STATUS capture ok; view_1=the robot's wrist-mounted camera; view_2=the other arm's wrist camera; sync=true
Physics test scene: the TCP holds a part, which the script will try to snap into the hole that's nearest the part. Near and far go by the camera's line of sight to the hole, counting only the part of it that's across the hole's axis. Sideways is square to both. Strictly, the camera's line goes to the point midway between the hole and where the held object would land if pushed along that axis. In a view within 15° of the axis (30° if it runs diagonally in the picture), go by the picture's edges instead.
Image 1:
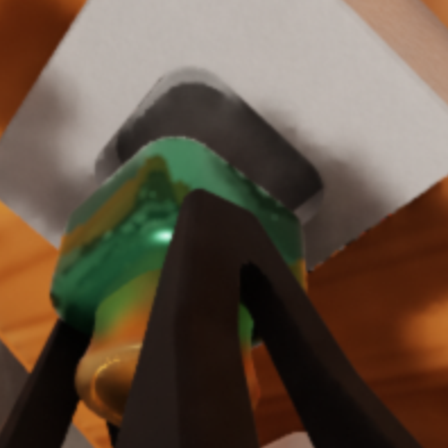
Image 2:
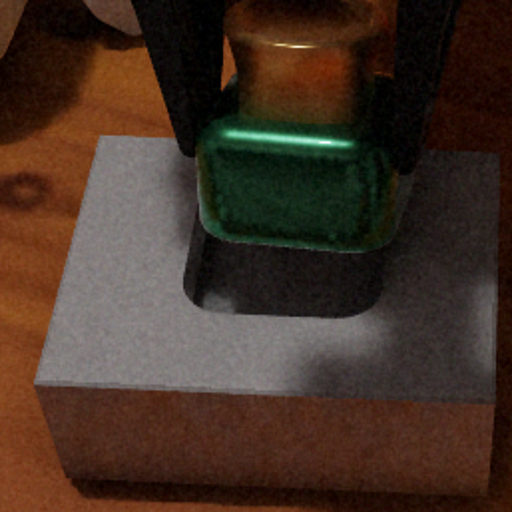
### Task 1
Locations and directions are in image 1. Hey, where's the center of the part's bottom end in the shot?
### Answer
(183, 224)
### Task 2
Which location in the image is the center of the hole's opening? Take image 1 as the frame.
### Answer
(202, 184)
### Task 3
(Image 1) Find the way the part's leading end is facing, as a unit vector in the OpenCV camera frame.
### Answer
[0.10, -0.78, 0.62]
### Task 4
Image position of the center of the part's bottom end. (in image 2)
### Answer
(310, 207)
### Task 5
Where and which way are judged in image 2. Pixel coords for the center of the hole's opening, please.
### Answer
(288, 241)
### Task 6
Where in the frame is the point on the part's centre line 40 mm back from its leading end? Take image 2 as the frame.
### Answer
(305, 20)
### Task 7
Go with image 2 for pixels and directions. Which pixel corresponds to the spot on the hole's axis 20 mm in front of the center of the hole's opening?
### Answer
(282, 173)
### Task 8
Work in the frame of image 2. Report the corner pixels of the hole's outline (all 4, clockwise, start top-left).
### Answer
(204, 168), (392, 176), (380, 320), (176, 311)
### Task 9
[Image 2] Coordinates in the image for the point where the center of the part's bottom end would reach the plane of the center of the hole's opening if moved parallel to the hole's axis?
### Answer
(312, 235)
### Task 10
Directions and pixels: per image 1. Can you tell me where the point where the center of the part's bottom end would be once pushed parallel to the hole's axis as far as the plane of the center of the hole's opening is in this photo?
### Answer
(195, 203)
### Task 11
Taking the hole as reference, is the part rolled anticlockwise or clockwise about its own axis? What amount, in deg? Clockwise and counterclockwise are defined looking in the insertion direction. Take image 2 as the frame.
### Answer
Clockwise, 6.2°
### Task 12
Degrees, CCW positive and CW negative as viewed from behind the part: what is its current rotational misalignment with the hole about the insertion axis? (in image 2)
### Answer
-6.2°
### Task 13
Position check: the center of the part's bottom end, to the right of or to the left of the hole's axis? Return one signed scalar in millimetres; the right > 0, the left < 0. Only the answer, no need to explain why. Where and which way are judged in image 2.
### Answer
5.2
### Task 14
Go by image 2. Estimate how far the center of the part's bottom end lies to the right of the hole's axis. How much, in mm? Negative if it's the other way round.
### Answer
5.2
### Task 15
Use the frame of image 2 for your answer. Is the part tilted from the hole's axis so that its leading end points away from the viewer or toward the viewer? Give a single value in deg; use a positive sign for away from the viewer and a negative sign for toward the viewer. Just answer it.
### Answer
-18.6
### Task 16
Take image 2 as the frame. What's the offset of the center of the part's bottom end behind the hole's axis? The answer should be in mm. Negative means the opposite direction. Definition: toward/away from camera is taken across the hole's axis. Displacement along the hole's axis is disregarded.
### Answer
1.3
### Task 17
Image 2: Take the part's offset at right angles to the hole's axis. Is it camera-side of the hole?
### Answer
No.
